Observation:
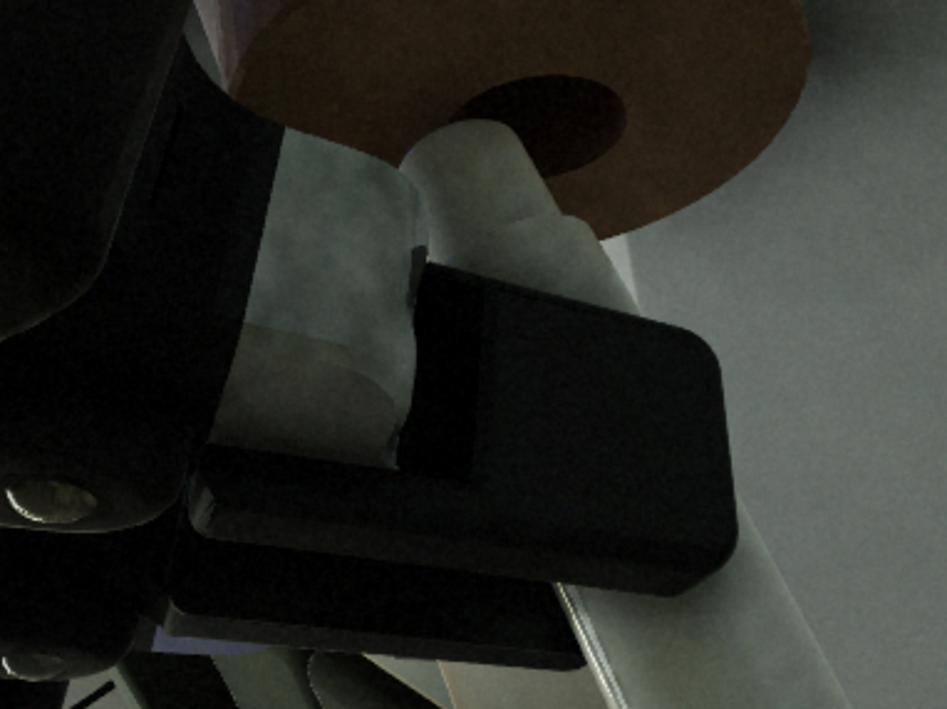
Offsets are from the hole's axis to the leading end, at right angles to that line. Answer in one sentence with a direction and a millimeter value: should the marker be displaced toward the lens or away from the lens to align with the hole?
It should be displaced 4 mm away from the lens.
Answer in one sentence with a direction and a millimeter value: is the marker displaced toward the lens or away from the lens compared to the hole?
It is displaced 4 mm toward the lens.
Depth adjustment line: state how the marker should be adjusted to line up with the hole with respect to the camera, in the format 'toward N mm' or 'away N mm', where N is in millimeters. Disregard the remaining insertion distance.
away 4 mm
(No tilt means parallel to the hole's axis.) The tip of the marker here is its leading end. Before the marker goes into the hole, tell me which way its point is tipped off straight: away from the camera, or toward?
Away
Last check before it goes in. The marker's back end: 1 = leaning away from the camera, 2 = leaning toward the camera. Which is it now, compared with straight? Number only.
2
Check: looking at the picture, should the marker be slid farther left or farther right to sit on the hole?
Farther right
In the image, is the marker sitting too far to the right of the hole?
No
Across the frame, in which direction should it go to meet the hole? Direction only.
right
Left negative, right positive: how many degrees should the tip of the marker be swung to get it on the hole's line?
14°
